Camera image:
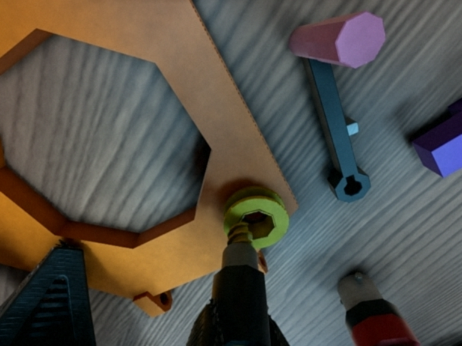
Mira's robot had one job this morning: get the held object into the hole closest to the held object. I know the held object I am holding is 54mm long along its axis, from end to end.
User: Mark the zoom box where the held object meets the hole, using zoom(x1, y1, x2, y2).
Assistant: zoom(140, 170, 290, 320)
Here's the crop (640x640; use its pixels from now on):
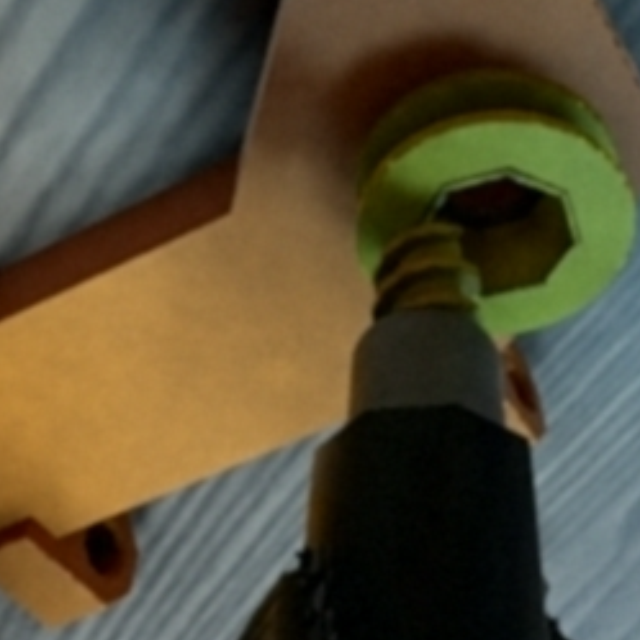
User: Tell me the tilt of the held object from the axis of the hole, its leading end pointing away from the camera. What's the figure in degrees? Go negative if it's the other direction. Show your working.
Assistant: If it were straight, the held object would be seen about 42° from end-on
It's seen about 48° from end-on
Its tail end leans 48 - 42 = 6° further from the camera, so its leading end points nearer to the camera
Answer: -6
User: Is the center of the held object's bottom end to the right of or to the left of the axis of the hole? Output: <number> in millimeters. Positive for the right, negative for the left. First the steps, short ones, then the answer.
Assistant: Leading end at (426, 250), hole at (496, 238)
Gap along the axis ≈ 2.2 mm
Pushed straight in, it lands at (425, 237)
Its miss has a component of 69.6 px to the left
Scale that way ≈ 8.28 px/mm
Offset = 69.6 / 8.28 = 8.4 mm
Answer: -8.4
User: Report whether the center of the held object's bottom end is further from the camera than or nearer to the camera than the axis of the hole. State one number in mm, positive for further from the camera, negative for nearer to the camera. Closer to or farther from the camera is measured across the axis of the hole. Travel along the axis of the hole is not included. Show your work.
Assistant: Leading end at (426, 250), hole at (496, 238)
Gap along the axis ≈ 2.2 mm
Pushed straight in, it lands at (425, 237)
Its miss has a component of 9.2 px nearer to the camera
Scale that way ≈ 6.34 px/mm
Offset = 9.2 / 6.34 = 1.5 mm
Answer: -1.5
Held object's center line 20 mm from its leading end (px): (426, 397)
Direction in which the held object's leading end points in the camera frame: [0.03, -0.57, 0.82]
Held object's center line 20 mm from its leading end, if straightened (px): (438, 383)
